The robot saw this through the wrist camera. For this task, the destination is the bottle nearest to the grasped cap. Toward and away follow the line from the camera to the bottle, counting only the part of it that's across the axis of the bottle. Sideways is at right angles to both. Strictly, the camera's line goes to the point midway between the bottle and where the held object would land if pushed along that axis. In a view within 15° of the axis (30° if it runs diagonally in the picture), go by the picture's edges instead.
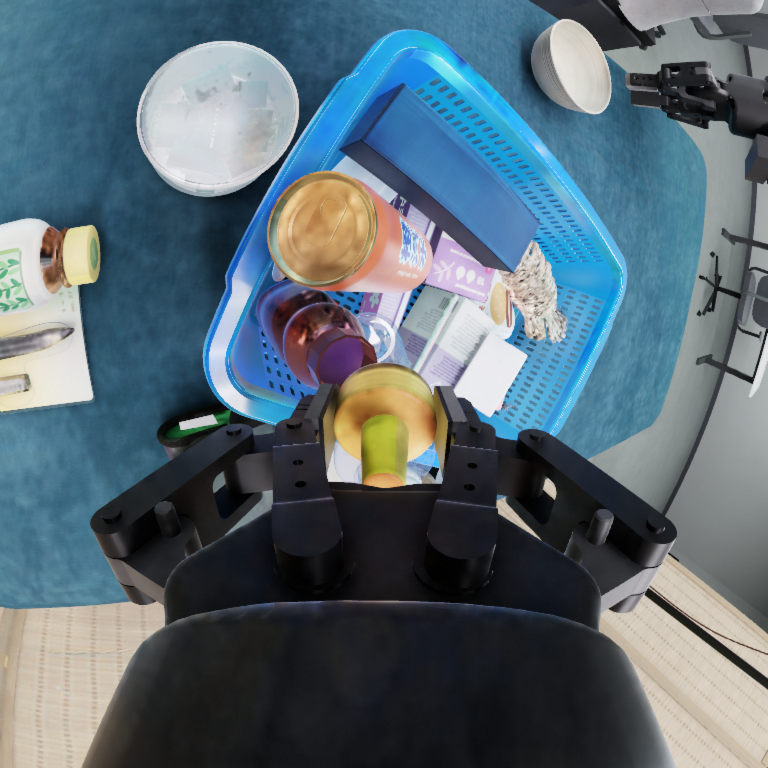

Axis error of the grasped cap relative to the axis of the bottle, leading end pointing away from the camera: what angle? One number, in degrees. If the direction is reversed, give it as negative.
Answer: +12
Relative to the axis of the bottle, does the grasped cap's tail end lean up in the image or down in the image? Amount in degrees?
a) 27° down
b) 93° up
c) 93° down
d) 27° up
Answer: a
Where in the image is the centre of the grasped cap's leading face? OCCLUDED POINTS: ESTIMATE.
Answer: [385, 402]
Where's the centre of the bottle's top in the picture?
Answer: [347, 367]
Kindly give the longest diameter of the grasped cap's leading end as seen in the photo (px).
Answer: 94 px
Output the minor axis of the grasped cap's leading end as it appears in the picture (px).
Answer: 76 px
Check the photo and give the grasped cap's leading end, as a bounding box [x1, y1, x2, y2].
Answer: [338, 361, 432, 437]
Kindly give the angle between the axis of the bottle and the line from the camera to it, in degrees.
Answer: 30°
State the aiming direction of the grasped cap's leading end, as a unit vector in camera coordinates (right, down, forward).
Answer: [0.01, -0.55, 0.83]
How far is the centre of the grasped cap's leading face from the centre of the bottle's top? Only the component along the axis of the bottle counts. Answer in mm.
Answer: 43.4 mm
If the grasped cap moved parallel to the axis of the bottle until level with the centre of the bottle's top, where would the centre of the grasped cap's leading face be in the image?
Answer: [347, 367]
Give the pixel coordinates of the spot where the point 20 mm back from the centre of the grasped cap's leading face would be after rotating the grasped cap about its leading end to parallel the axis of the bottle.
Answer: [409, 423]
